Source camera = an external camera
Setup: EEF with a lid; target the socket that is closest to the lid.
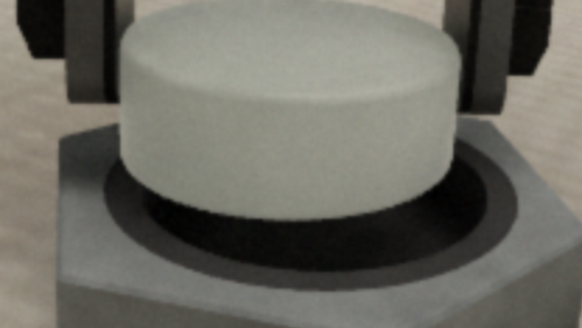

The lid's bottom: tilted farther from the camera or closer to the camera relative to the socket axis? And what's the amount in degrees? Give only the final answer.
Closer, 1°
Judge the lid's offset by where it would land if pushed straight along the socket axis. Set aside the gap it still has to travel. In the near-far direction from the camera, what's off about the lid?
It's too far from the camera.
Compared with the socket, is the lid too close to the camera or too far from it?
Too far
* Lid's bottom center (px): [291, 149]
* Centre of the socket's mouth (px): [318, 182]
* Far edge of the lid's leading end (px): [296, 93]
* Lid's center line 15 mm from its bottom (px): [294, 57]
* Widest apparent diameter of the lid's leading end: 331 px
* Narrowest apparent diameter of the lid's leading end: 128 px
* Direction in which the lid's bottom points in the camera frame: [-0.09, 0.95, 0.31]
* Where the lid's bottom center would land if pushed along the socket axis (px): [289, 175]
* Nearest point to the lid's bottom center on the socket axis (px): [320, 156]
